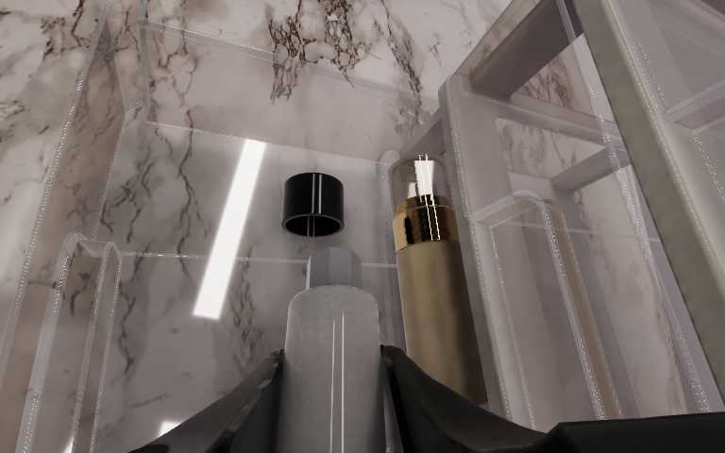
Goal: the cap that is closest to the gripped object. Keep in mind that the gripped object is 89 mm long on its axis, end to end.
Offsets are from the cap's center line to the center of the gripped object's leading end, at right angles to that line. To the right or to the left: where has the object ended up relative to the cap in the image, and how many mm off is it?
To the right, 9 mm
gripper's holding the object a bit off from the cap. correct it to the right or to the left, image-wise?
to the left
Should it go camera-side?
No.
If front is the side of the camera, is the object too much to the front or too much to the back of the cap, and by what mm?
Too much to the front, 4 mm.
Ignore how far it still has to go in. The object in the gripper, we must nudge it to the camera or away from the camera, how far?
Away from the camera, 4 mm.
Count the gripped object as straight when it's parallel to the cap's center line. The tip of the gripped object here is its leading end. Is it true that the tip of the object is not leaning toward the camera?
Yes
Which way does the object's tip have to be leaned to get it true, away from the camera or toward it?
Toward
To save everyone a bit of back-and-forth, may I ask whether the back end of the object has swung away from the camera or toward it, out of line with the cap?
Toward
